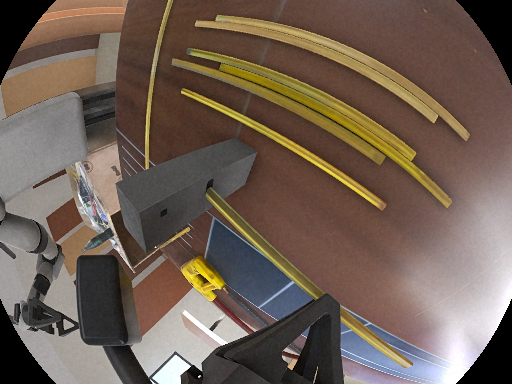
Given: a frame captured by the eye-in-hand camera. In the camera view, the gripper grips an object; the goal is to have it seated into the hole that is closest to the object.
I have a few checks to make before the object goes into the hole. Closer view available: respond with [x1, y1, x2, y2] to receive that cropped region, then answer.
[180, 140, 280, 240]
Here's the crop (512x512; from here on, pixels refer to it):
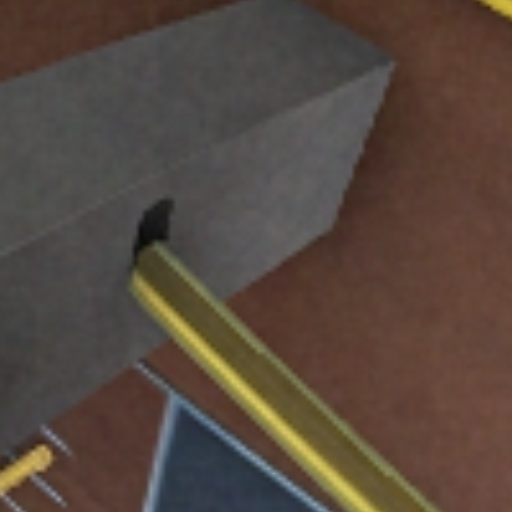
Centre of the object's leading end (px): x=144, y=267
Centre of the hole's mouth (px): x=151, y=235
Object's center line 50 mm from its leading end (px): x=384, y=505
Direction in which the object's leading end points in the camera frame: [-0.72, -0.64, 0.27]
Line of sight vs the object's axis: 64°
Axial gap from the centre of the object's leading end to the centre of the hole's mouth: 1 mm
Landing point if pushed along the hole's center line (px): x=138, y=262
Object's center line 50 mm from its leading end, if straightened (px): x=415, y=469

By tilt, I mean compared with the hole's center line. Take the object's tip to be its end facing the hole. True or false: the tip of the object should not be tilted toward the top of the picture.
True

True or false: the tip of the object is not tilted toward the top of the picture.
False

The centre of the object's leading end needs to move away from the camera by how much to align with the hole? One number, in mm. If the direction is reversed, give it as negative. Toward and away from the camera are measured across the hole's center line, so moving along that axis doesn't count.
-2

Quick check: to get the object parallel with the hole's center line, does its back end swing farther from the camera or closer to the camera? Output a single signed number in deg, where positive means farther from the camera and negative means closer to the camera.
+1

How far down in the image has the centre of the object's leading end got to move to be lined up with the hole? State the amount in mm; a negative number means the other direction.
-4

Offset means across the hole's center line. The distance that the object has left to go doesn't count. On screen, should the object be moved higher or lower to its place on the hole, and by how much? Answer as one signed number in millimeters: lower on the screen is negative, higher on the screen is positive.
+4 mm
